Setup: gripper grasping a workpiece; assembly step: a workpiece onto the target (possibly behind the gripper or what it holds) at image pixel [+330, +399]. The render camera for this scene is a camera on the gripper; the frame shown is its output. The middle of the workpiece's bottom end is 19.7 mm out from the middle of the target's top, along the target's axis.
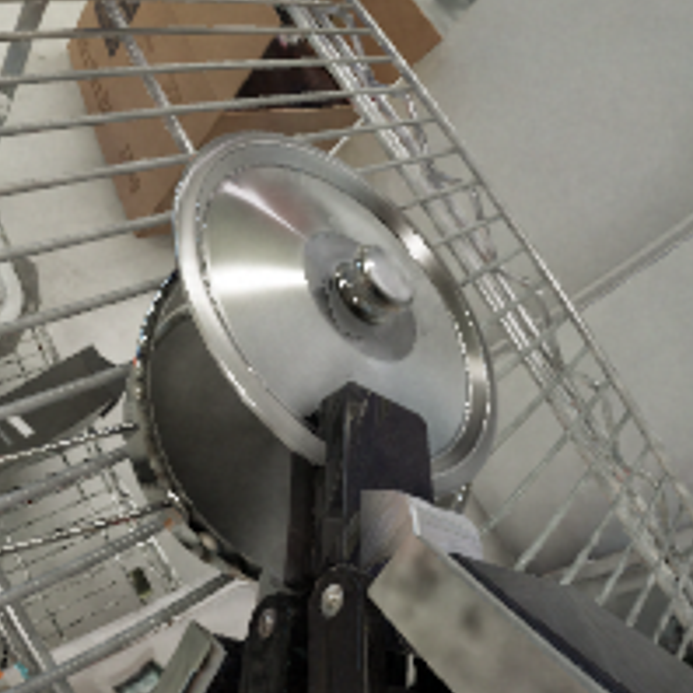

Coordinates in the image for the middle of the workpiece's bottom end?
(349, 304)

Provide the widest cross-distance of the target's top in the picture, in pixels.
394

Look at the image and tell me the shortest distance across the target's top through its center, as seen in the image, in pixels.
309

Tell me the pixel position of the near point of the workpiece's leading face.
(236, 366)

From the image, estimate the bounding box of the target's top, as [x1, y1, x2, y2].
[136, 229, 476, 599]

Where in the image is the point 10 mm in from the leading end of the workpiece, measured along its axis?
(379, 281)

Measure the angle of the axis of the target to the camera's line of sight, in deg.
41

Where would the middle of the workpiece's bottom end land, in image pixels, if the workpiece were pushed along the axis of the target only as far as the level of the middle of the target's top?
(304, 338)

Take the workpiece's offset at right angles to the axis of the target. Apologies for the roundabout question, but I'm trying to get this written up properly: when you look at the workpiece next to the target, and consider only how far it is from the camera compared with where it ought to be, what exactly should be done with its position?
Move it closer to the camera

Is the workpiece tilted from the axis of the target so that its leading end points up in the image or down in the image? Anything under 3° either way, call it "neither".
neither

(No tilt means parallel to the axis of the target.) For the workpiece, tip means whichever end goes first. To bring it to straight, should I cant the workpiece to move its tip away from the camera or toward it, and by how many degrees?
Tip away from the camera, 11°
